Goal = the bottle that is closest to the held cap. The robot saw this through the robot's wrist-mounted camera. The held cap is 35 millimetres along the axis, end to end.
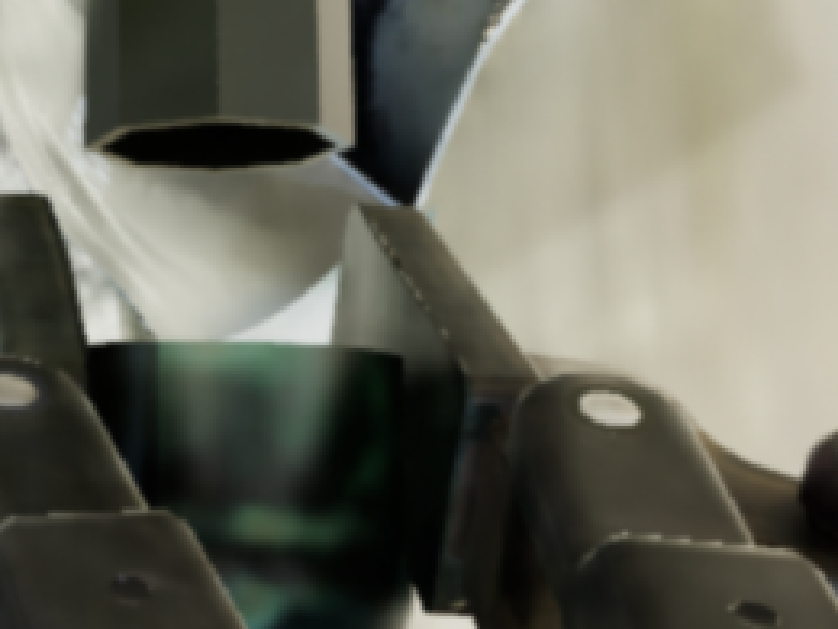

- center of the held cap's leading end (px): (222, 356)

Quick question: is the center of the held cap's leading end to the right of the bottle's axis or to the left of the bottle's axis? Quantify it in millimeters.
right, 0.2 mm
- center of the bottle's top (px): (217, 147)
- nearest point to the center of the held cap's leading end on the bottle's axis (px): (220, 367)
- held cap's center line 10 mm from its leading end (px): (223, 472)
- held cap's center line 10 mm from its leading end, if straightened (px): (224, 472)
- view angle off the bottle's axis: 78°
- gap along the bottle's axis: 21.1 mm

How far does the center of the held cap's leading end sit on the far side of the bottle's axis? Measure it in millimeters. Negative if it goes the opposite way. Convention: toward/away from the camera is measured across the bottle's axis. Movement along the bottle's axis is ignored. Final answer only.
-10.8

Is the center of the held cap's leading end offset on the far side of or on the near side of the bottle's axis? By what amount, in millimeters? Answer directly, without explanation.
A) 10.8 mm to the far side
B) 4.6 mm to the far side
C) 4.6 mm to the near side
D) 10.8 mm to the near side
D
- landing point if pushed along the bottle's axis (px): (218, 122)
